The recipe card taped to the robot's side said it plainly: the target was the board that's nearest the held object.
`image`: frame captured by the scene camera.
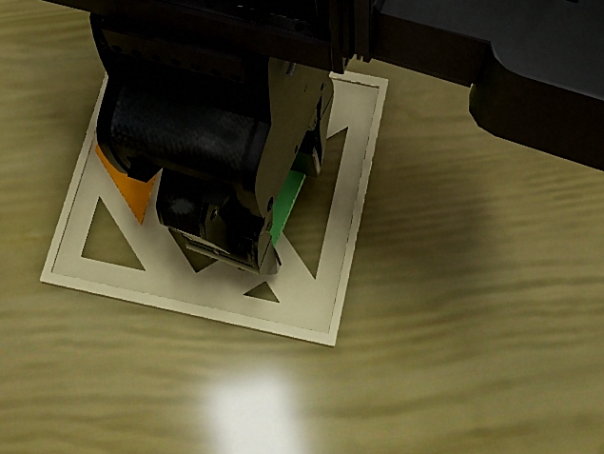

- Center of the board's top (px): (220, 177)
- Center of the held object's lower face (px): (243, 203)
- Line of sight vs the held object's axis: 29.4°
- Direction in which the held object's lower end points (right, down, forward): [0.18, 0.38, 0.91]
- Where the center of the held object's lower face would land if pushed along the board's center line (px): (243, 209)
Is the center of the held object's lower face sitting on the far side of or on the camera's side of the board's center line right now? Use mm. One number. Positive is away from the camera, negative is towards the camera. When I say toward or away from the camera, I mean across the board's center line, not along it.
-16.2
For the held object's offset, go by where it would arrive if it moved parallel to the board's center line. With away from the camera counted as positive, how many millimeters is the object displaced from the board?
-16.2 mm
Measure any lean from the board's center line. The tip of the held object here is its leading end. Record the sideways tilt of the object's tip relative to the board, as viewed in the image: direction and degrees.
Right, 9.7°
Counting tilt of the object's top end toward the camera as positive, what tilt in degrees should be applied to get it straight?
5.8°
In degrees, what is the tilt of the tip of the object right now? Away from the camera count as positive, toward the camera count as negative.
-5.8°
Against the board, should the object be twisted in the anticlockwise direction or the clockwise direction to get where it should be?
anticlockwise
